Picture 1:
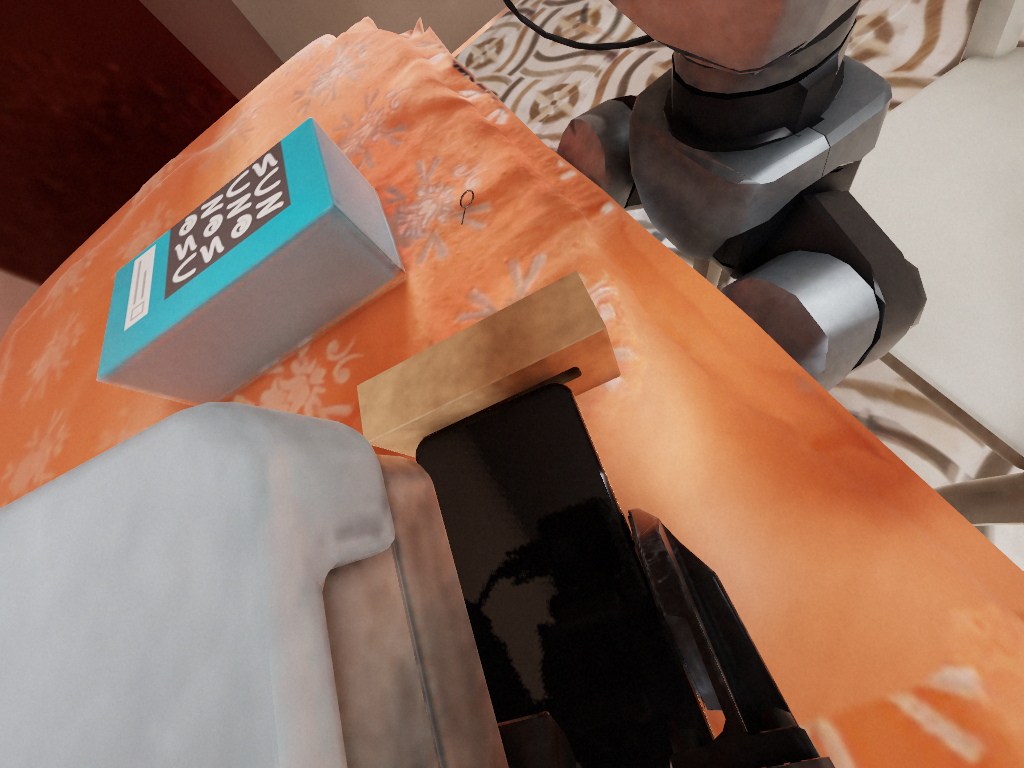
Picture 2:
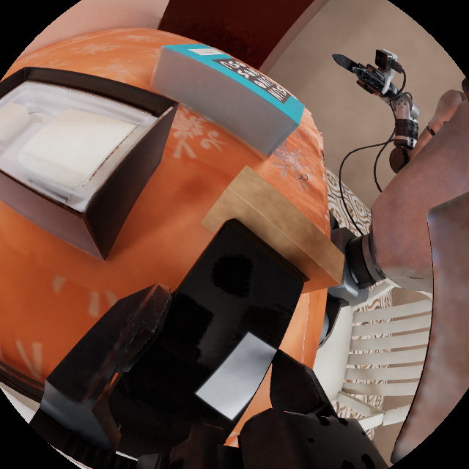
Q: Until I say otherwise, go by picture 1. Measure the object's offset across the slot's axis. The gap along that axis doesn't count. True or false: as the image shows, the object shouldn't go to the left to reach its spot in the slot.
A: True

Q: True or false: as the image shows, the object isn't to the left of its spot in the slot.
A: False

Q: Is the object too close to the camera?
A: Yes.

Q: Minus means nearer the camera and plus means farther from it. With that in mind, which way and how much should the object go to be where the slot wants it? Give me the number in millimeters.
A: +2 mm

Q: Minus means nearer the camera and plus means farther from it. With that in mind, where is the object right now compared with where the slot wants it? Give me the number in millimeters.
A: -2 mm

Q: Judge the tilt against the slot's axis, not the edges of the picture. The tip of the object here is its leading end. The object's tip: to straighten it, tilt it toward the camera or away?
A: Away, by 3°.

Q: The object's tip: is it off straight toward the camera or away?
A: Toward, by 3°.

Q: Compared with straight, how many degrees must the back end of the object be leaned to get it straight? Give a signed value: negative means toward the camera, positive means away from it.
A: -3°
